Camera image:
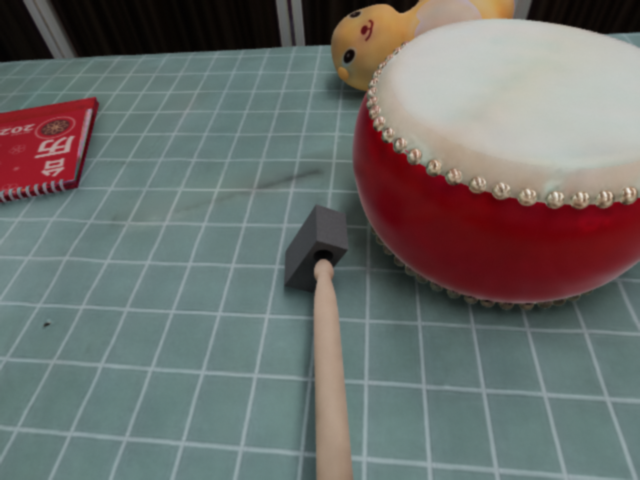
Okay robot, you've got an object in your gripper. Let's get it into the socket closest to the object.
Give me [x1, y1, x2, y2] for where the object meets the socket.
[270, 250, 370, 350]
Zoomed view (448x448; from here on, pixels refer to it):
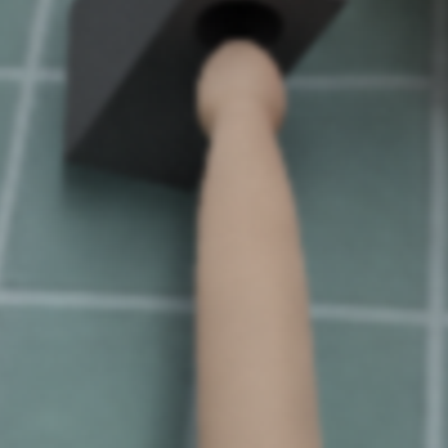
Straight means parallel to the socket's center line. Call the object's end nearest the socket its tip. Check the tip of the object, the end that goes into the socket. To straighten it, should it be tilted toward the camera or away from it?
Toward the camera
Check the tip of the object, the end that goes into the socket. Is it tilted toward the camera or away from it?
Away from it
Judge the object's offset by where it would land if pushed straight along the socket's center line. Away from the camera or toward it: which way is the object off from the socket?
away
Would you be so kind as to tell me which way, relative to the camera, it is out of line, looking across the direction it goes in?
Away from the camera
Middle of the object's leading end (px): (238, 56)
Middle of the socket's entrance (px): (238, 27)
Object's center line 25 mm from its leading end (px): (243, 153)
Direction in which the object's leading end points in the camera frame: [-0.03, -0.55, 0.83]
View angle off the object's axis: 37 degrees
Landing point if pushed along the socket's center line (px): (238, 45)
